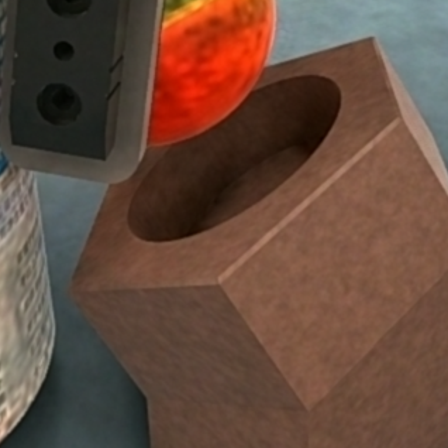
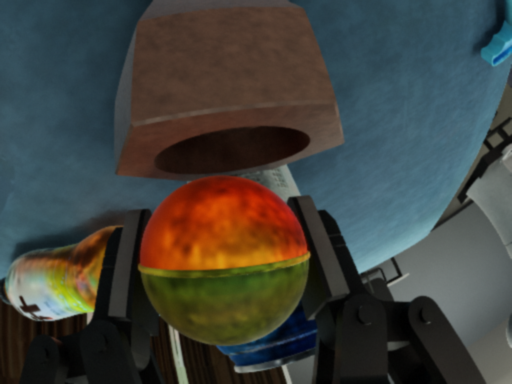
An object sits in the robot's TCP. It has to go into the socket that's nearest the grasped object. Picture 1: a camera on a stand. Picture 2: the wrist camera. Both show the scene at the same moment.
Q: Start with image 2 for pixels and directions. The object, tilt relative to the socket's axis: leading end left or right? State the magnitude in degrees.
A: right, 5°
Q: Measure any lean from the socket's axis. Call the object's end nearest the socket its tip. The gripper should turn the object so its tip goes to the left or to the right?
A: So the tip goes to the left.
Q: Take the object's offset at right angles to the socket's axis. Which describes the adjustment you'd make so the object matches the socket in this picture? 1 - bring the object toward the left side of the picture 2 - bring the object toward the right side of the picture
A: 2
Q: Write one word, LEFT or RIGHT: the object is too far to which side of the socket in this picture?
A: LEFT
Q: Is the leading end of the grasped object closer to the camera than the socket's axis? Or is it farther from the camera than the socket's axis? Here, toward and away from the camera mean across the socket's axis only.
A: farther
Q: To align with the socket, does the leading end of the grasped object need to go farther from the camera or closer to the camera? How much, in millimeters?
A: closer, 3.5 mm
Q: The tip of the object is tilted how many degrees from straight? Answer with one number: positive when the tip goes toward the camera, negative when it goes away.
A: -4°
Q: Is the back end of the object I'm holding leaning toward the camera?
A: Yes.
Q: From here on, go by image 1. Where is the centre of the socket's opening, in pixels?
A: (232, 150)
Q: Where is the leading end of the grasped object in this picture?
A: (204, 124)
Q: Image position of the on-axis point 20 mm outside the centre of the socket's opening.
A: (175, 63)
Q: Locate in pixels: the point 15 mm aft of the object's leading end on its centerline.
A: (168, 55)
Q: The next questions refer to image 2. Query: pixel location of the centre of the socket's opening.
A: (232, 156)
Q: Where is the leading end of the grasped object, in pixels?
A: (218, 178)
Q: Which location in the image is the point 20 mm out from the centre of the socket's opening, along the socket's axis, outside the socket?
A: (243, 224)
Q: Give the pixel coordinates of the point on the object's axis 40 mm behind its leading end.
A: (229, 310)
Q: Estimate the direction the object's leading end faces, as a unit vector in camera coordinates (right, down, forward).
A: [-0.09, -0.98, 0.17]
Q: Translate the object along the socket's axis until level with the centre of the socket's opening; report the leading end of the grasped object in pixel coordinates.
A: (215, 161)
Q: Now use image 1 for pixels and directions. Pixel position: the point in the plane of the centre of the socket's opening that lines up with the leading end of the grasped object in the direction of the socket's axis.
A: (218, 145)
